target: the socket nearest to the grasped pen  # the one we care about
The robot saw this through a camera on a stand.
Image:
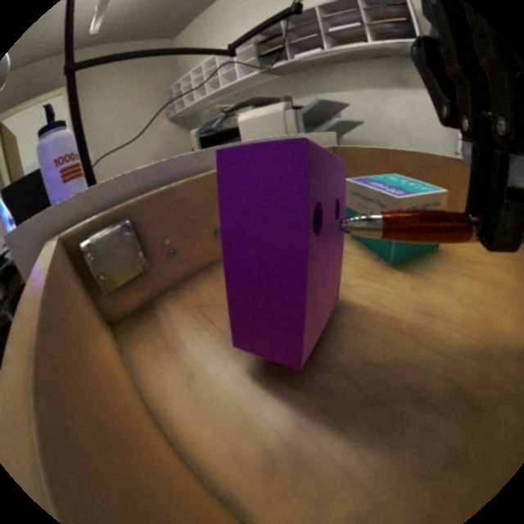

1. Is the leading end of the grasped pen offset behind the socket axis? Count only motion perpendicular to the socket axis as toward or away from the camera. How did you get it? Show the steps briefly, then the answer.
Leading end at (339, 225), socket at (318, 219)
Gap along the axis ≈ 7.0 mm
Pushed straight in, it lands at (321, 223)
Its miss has a component of 3.1 px away from the viewer
Scale that way ≈ 0.72 px/mm
Offset = 3.1 / 0.72 = 4.3 mm
Answer: Yes
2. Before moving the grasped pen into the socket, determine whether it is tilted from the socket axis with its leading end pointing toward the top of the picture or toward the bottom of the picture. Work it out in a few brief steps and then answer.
Leading end at (339, 225)
50 mm back along its center line: (459, 228)
If it were straight, that would be at (471, 243)
The difference has a component of 13.5 px toward the top of the picture
At about 2.74 px/mm, that's 13.5 / 2.74 = 4.9 mm
Its back end leans asin(4.9 / 50) = 6° that way, so its leading end points toward the bottom of the picture
Answer: Down
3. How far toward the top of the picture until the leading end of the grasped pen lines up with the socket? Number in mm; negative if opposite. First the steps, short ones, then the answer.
Leading end at (339, 225), socket at (318, 219)
Gap along the axis ≈ 7.0 mm
Pushed straight in, it lands at (321, 223)
Its miss has a component of 4.3 px toward the bottom of the picture
Scale that way ≈ 2.76 px/mm
Offset = 4.3 / 2.76 = 1.6 mm
Answer: 1.6
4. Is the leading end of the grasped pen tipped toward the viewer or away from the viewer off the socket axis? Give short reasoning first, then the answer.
If it were straight, the grasped pen would be seen about 80° from end-on
It's seen about 93° from end-on
Its back end leans 93 - 80 = 13° away from the viewer, so its leading end points toward the viewer
Answer: Toward
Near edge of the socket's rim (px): (313, 218)
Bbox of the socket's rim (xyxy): [313, 201, 322, 236]
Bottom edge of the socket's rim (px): (317, 236)
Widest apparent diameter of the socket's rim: 35 px
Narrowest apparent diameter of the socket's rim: 9 px
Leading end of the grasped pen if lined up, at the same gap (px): (337, 220)
